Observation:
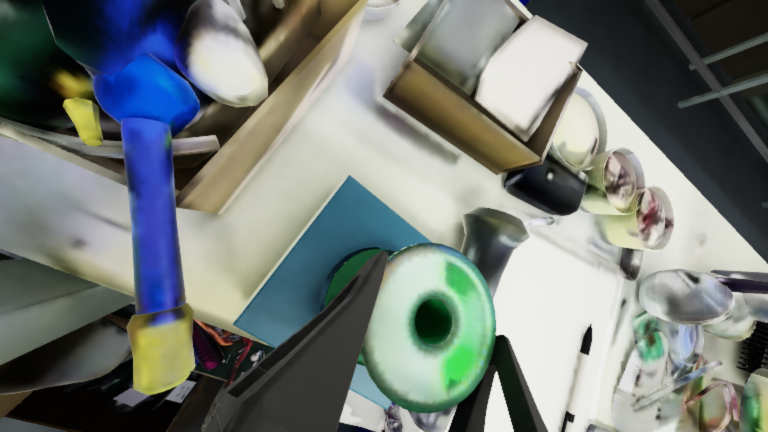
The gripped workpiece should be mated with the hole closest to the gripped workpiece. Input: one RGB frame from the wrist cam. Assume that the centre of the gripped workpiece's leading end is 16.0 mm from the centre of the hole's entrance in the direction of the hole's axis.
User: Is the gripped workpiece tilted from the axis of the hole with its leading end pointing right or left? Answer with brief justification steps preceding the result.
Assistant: Leading end at (379, 304)
50 mm back along its center line: (412, 314)
If it were straight, that would be at (409, 331)
The difference has a component of 4.3 px right
At about 1.67 px/mm, that's 4.3 / 1.67 = 2.6 mm
Its back end leans asin(2.6 / 50) = 3° that way, so its leading end points left
Answer: Left
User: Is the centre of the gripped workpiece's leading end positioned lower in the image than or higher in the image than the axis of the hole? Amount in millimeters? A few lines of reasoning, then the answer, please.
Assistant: Leading end at (379, 304), hole at (372, 298)
Gap along the axis ≈ 16.0 mm
Pushed straight in, it lands at (373, 298)
Its miss has a component of 0.2 px up in the image
Scale that way ≈ 1.28 px/mm
Offset = 0.2 / 1.28 = 0.2 mm
Answer: Higher, 0.2 mm
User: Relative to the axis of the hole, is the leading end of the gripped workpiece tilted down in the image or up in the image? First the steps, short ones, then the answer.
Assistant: Leading end at (379, 304)
50 mm back along its center line: (412, 314)
If it were straight, that would be at (409, 331)
The difference has a component of 15.9 px up in the image
At about 1.85 px/mm, that's 15.9 / 1.85 = 8.6 mm
Its back end leans asin(8.6 / 50) = 10° that way, so its leading end points down in the image
Answer: Down
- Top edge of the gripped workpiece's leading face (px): (376, 249)
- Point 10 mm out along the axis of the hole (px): (376, 302)
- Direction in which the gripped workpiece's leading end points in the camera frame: [-0.38, 0.20, 0.90]
